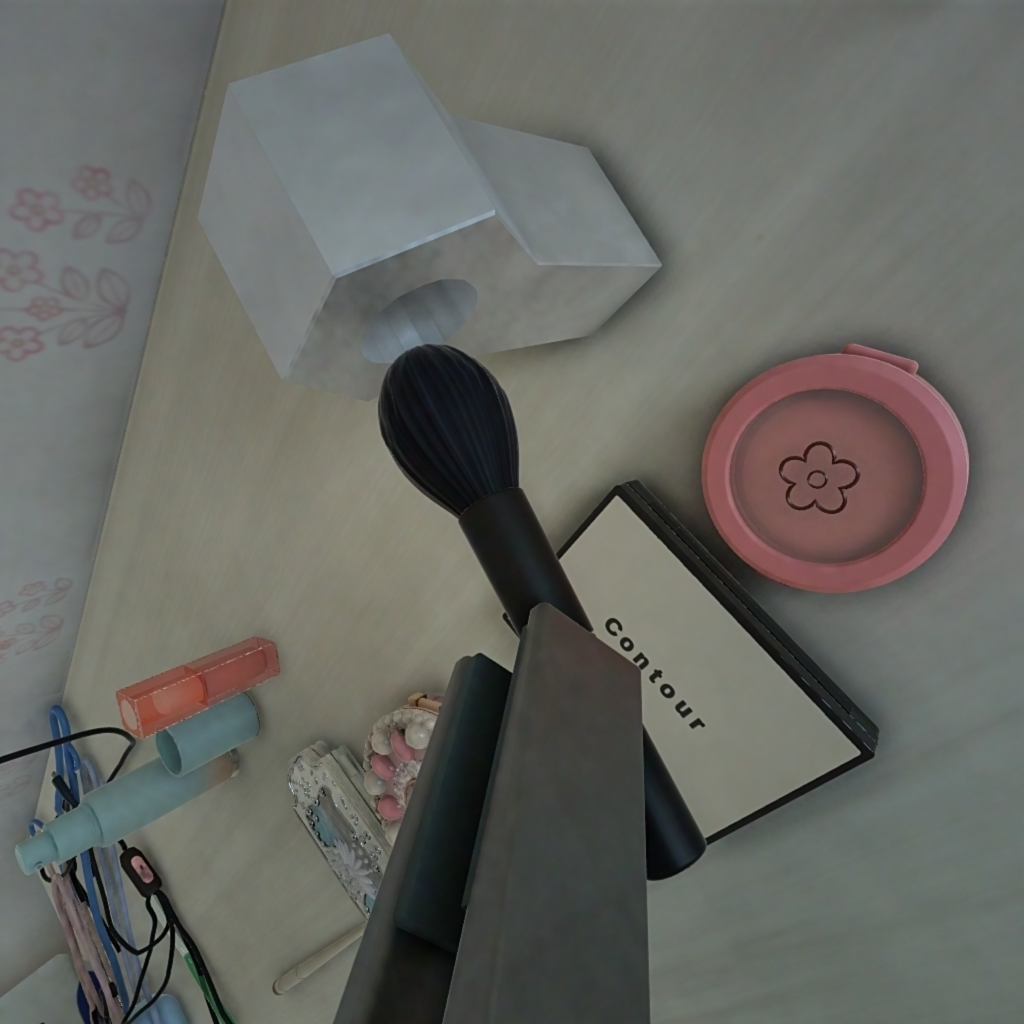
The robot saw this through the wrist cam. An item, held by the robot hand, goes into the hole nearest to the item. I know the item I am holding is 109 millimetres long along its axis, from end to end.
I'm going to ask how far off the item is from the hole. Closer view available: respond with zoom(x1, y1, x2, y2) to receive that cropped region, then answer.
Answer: zoom(160, 230, 680, 750)
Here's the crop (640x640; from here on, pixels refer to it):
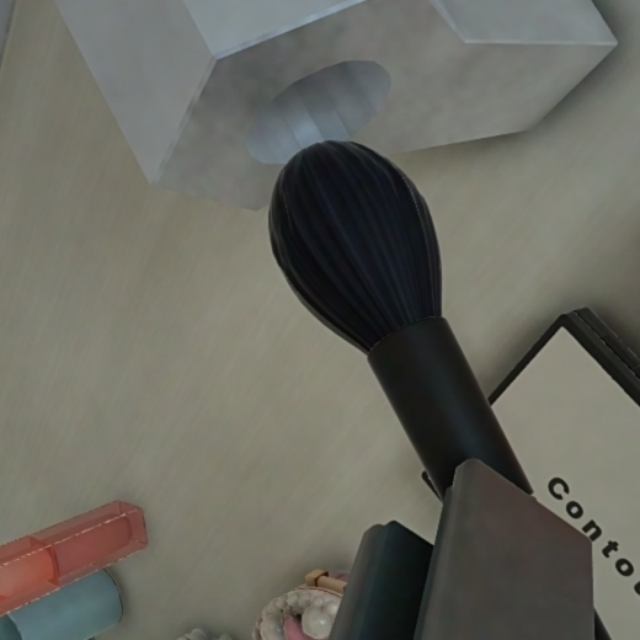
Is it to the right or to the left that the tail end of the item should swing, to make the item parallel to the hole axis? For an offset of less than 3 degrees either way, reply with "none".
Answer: none
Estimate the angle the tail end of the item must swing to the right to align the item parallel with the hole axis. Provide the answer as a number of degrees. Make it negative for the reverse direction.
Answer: +1.3
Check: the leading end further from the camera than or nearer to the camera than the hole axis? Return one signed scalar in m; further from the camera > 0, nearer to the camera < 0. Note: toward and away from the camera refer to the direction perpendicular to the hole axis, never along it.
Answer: +0.0022
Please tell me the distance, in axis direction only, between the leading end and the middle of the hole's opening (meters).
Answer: 0.0049
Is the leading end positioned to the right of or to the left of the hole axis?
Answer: left
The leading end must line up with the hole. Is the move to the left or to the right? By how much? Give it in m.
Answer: 0.0050 m right
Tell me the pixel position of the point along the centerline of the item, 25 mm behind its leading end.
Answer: [372, 274]
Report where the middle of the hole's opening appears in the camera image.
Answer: [320, 115]
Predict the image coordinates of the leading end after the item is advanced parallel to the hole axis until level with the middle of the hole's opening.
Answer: [298, 134]
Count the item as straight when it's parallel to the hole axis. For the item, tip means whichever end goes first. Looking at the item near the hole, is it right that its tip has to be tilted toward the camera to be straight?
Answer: Yes
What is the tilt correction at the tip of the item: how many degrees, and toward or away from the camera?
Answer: 8.4° toward the camera
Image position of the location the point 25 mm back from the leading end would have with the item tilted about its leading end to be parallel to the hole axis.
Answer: [379, 278]
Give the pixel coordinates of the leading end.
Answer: [311, 157]
